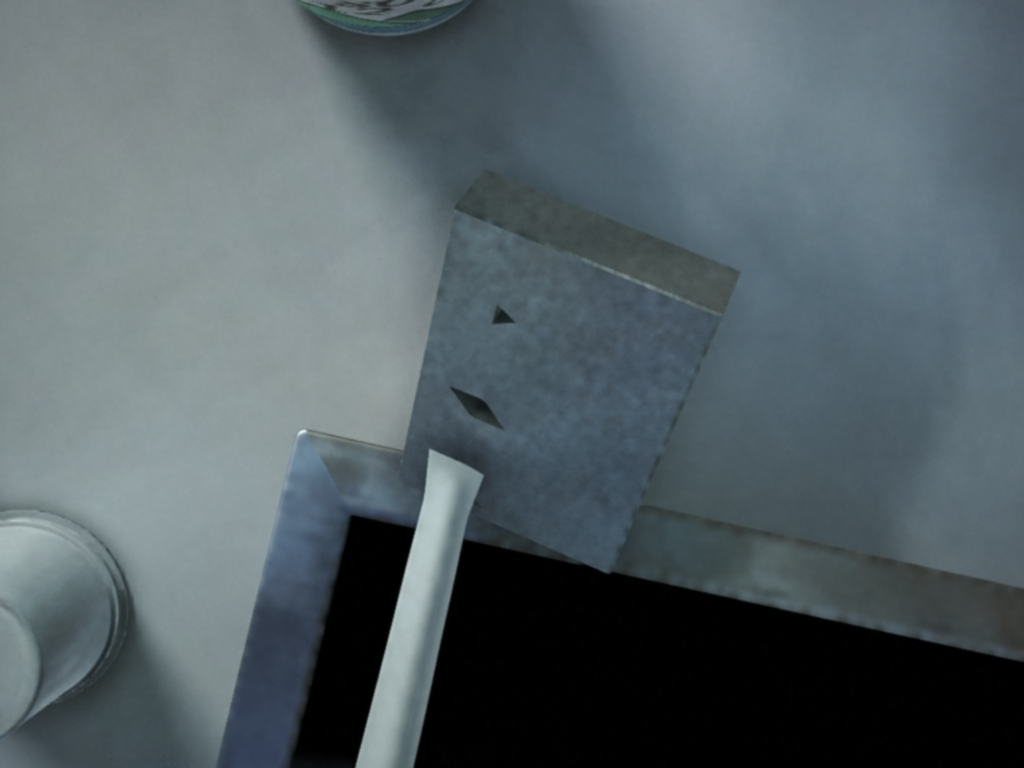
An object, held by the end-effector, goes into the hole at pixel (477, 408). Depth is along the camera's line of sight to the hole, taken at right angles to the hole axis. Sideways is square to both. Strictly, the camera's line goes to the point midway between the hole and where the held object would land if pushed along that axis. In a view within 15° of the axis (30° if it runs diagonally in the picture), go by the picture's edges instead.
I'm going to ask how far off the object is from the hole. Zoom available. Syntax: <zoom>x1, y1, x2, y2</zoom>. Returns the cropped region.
<zoom>250, 350, 600, 700</zoom>
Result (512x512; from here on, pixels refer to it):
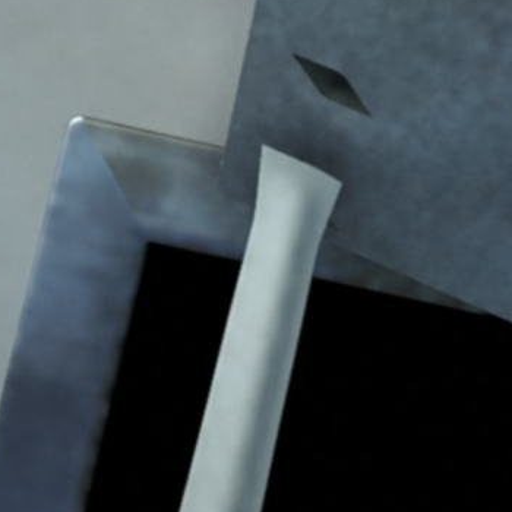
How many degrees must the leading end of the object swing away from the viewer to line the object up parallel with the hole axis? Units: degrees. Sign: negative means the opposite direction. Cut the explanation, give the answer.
1
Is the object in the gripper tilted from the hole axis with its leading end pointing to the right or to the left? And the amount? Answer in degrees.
14° left
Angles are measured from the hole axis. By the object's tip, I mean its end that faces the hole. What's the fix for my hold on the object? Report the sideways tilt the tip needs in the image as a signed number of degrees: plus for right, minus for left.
14°
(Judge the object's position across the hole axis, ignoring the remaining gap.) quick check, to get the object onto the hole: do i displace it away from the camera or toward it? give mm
toward the camera, 9 mm
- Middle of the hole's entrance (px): (332, 85)
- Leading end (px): (303, 163)
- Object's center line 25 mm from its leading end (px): (270, 306)
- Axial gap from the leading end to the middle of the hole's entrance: 7 mm
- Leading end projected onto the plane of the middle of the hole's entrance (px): (322, 132)
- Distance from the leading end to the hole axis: 10 mm
